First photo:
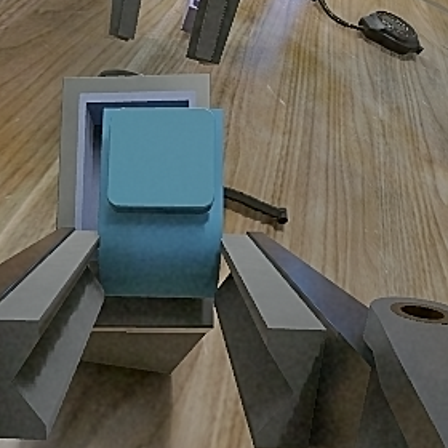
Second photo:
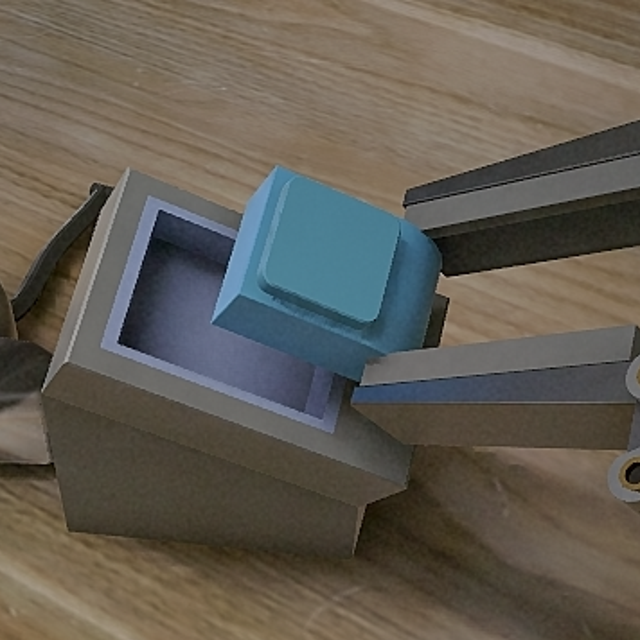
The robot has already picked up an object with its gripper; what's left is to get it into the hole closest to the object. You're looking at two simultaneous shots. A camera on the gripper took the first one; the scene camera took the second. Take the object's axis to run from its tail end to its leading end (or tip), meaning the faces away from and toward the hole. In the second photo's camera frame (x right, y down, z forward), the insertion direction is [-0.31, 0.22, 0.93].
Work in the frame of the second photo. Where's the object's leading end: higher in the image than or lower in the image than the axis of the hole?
Higher
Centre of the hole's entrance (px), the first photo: [136, 173]
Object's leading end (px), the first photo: [161, 218]
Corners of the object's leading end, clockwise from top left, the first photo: [111, 143], [214, 144], [214, 298], [104, 295]
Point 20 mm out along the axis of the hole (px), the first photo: [130, 143]
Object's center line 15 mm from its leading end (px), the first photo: [160, 199]
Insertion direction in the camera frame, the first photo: [0.06, 0.15, 0.99]
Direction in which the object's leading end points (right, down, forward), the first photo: [0.04, 0.17, 0.98]
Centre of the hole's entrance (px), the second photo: [240, 314]
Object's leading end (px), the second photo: [325, 300]
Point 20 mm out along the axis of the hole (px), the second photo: [272, 285]
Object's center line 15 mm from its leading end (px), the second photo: [351, 277]
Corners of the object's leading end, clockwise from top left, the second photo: [247, 201], [432, 278], [403, 400], [210, 324]
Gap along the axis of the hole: 5.7 mm
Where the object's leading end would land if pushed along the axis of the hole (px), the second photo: [315, 308]
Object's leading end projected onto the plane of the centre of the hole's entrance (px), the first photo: [161, 223]
